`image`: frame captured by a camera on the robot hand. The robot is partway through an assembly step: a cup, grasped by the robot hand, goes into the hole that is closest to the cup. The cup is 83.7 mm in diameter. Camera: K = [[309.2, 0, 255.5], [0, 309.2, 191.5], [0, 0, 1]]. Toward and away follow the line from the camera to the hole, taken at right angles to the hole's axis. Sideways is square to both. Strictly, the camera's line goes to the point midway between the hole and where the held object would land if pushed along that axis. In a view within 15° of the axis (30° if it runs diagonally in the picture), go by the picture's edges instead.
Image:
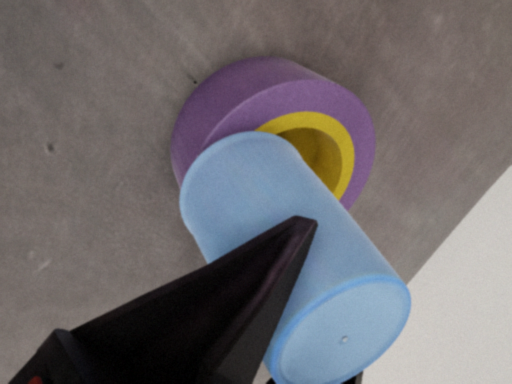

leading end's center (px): (247, 195)
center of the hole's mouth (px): (289, 185)
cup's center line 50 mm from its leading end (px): (279, 242)
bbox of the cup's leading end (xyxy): [179, 131, 306, 249]
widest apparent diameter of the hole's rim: 124 px
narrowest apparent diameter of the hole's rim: 89 px
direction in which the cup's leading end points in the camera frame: [-0.34, -0.46, 0.82]
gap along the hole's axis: 6.7 mm
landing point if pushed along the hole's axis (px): (243, 189)

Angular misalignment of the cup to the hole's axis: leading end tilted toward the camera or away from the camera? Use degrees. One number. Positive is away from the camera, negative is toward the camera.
+7

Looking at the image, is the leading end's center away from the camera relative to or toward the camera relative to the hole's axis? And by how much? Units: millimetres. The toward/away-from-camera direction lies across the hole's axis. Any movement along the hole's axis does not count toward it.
toward, 21.5 mm

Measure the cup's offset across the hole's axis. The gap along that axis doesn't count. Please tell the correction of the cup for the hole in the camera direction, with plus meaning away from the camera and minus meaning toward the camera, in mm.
+21.5 mm
